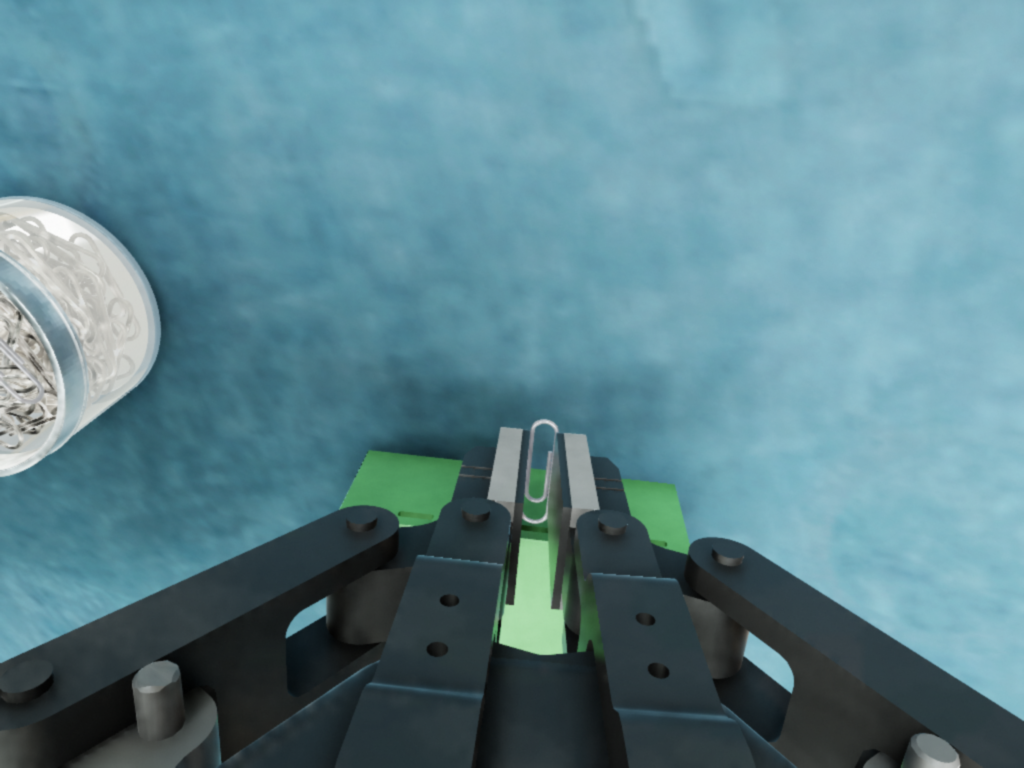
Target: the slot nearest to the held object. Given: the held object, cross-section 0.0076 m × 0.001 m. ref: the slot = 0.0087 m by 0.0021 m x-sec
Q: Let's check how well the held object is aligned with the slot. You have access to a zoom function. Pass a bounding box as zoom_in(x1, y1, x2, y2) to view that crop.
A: zoom_in(480, 410, 630, 560)
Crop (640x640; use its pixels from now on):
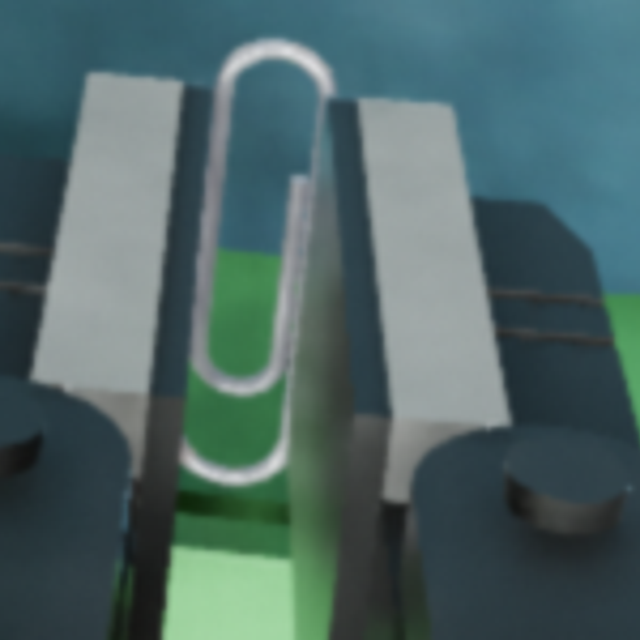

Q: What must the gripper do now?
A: Twist the held object 5 degrees anticlockwise, as seen from its back end. Then slide it straight in.

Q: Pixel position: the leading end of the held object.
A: (224, 482)

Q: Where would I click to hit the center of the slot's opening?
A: (222, 506)

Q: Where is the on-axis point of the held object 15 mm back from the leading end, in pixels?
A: (248, 261)

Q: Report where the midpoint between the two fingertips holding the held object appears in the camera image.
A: (249, 310)

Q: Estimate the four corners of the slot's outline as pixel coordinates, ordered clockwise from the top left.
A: (147, 486), (298, 503), (297, 526), (145, 509)

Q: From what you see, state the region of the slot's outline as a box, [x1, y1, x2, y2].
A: [145, 486, 298, 526]

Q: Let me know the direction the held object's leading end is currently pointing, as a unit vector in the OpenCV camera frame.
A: [-0.07, 0.90, 0.44]

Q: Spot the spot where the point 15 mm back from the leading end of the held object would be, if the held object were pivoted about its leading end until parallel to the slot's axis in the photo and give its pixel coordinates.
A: (252, 260)

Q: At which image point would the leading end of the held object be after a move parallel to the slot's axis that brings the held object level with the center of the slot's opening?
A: (222, 503)

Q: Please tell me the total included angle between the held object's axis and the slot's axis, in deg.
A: 1 degree
